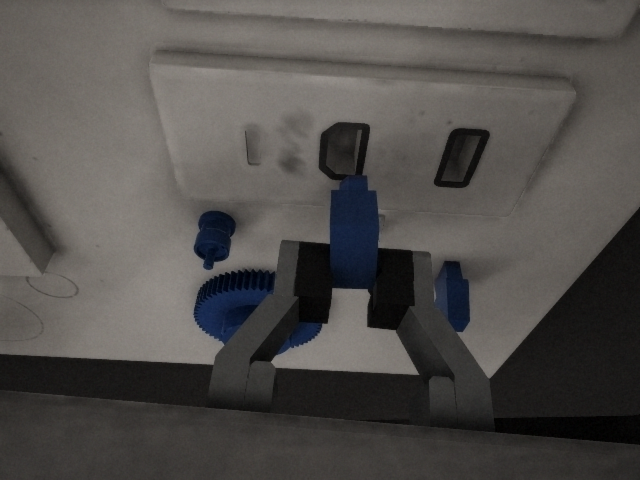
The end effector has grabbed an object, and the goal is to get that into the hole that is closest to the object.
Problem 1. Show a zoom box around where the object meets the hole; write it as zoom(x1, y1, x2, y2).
zoom(220, 40, 440, 260)
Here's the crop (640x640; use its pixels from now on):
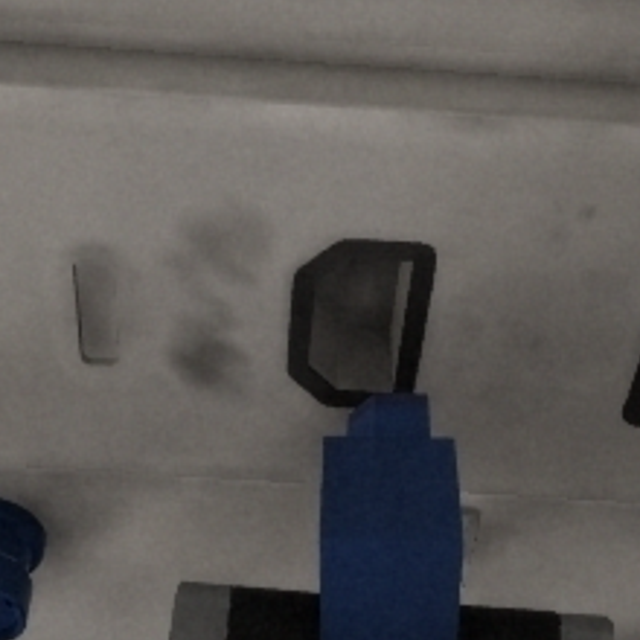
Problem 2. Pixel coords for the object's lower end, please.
(386, 468)
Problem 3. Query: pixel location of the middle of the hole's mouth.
(357, 329)
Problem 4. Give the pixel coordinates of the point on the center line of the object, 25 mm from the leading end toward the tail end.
(387, 623)
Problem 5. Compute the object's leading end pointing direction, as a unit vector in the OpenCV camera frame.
[0.05, -0.62, 0.79]
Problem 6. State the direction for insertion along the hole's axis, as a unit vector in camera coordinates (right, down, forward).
[0.03, -0.78, 0.63]
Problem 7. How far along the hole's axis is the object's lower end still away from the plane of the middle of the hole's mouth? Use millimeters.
14.5 mm
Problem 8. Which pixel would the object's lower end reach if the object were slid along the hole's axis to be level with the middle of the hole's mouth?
(384, 373)
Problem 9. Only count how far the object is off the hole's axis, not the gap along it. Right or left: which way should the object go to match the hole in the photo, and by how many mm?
Left, 2.8 mm
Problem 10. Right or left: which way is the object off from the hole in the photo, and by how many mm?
Right, 2.8 mm
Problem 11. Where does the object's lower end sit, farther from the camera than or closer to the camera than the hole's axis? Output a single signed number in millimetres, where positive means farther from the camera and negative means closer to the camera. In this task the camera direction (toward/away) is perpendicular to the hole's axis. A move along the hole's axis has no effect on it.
6.2
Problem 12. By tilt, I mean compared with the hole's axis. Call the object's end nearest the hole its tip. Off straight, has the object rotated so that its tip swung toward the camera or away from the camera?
Away from the camera
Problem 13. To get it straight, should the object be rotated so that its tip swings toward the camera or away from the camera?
Toward the camera
